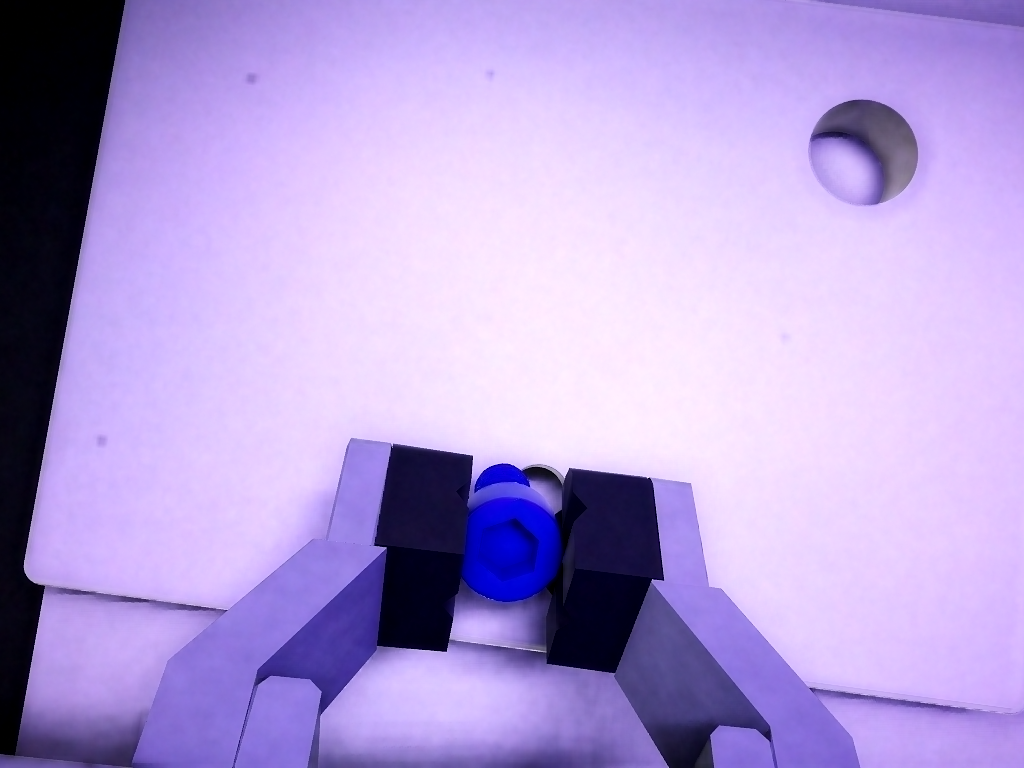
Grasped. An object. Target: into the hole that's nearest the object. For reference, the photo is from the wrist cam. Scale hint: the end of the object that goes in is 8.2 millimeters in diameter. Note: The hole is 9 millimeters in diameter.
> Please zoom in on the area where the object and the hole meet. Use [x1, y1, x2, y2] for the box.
[350, 410, 560, 620]
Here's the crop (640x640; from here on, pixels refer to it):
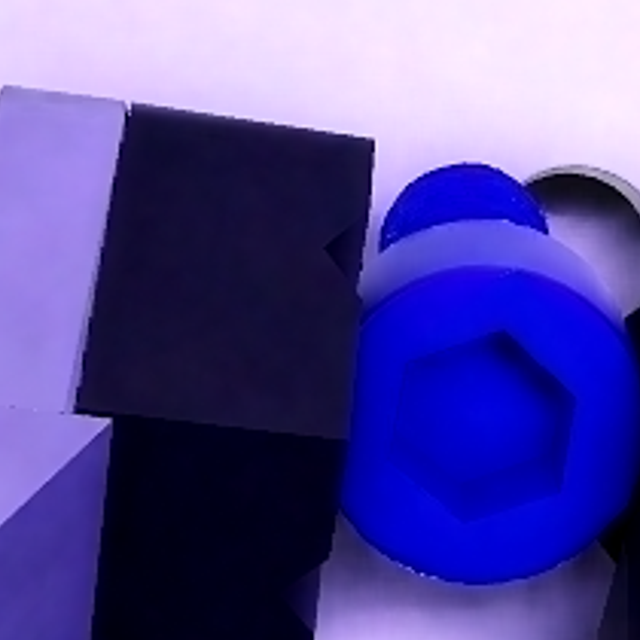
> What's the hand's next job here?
Swing the object's back end 2 degrees left and 14 degrees up in the image, pivoting on its leading end. Move the object 5.4 mm right and 0.7 mm down in the image. Then slide it straight in.
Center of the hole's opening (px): (575, 259)
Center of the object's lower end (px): (464, 246)
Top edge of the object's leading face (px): (465, 161)
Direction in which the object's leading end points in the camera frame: [-0.04, -0.13, 0.99]
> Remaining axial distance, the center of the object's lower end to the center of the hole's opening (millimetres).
Hard to tell from nearly end-on: probably 0 to 15 mm. A look from the side would settle it.
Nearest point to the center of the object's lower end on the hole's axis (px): (577, 260)
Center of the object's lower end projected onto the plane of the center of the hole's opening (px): (465, 245)
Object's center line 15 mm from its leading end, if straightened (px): (461, 247)
